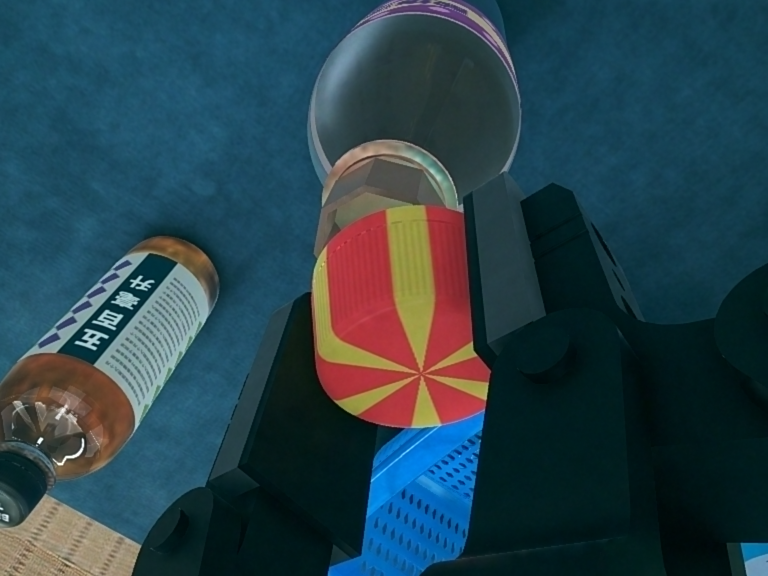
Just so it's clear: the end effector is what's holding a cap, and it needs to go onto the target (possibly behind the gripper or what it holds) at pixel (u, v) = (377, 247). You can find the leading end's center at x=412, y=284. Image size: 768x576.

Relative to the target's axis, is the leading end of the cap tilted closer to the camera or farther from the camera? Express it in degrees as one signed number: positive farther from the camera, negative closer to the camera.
-11
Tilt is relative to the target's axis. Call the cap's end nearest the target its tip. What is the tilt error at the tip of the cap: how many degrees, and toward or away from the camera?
11° toward the camera
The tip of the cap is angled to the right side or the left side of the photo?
It is angled to the left side.
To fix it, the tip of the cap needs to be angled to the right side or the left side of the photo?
It needs to be angled to the right side.
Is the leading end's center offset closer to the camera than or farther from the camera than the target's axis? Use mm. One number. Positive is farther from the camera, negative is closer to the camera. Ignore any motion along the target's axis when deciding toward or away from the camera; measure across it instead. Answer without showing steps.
-7.9
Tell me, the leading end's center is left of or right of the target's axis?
Right
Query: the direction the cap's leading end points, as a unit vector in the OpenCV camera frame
[-0.04, -0.70, 0.72]
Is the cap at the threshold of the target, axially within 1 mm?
No
